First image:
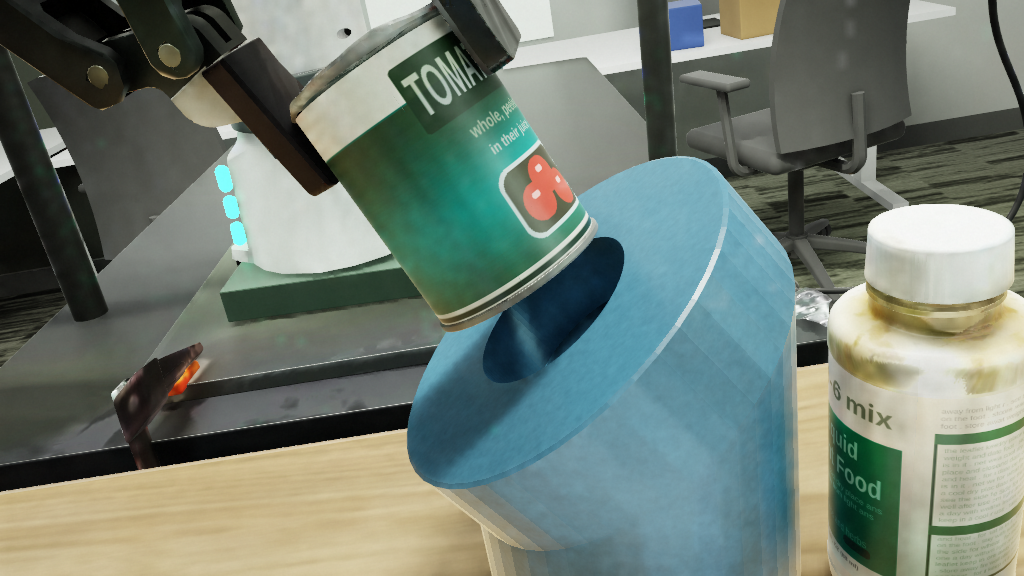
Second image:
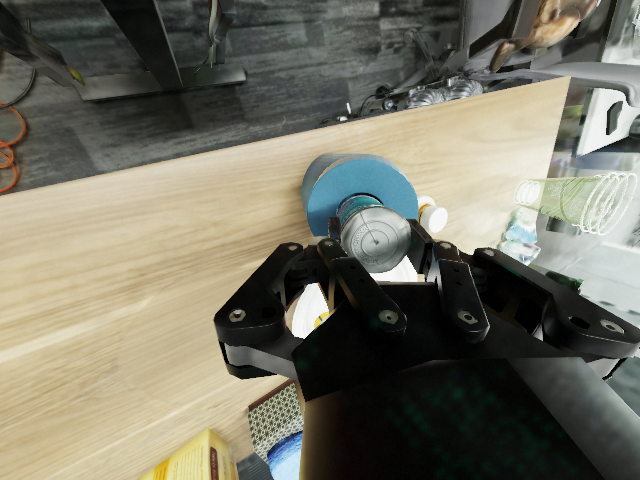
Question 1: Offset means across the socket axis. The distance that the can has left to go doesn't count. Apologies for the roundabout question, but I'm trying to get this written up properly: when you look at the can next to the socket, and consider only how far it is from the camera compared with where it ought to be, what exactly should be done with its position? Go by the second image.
Move it farther from the camera
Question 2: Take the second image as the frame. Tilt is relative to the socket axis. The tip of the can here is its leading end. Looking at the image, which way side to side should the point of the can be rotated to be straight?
Right
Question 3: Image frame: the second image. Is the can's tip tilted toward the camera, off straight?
No.
